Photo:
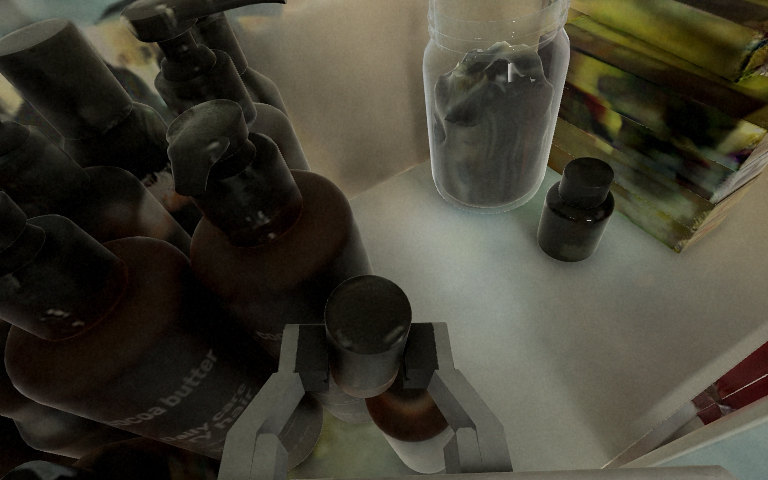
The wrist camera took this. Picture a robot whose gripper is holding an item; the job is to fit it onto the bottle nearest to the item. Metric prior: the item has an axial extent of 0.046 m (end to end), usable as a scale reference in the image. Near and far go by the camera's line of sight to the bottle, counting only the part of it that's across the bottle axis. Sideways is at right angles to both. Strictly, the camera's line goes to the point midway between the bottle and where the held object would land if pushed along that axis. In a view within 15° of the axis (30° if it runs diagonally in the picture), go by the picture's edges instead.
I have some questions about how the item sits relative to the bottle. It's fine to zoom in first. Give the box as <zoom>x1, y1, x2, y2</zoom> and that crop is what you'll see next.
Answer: <zoom>260, 270, 470, 480</zoom>
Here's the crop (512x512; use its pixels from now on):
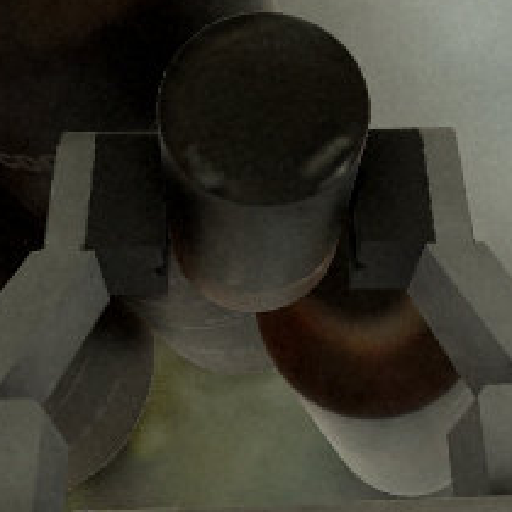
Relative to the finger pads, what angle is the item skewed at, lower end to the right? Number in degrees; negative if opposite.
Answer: -1
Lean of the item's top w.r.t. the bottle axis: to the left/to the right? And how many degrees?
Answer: right, 12°
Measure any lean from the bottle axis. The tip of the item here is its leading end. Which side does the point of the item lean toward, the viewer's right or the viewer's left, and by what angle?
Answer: The viewer's left, 12°
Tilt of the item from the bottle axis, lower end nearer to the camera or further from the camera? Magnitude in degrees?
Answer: further, 7°
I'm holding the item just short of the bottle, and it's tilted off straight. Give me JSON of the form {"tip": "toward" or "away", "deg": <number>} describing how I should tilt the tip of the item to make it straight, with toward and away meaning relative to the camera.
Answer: {"tip": "toward", "deg": 7}
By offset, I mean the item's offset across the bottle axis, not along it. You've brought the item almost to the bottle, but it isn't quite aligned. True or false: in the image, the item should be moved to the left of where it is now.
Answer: False
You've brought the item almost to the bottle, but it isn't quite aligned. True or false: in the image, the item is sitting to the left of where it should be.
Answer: True
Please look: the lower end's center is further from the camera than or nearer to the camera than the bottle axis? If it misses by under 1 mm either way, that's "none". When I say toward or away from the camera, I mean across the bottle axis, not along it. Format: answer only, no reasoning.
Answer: further
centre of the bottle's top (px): (364, 275)
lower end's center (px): (254, 227)
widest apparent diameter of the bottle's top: 157 px
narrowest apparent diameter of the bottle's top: 151 px
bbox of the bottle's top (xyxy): [289, 200, 441, 357]
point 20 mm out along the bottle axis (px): (350, 234)
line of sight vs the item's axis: 19°
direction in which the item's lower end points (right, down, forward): [-0.07, 0.60, 0.79]
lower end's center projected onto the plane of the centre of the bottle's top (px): (276, 265)
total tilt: 13°
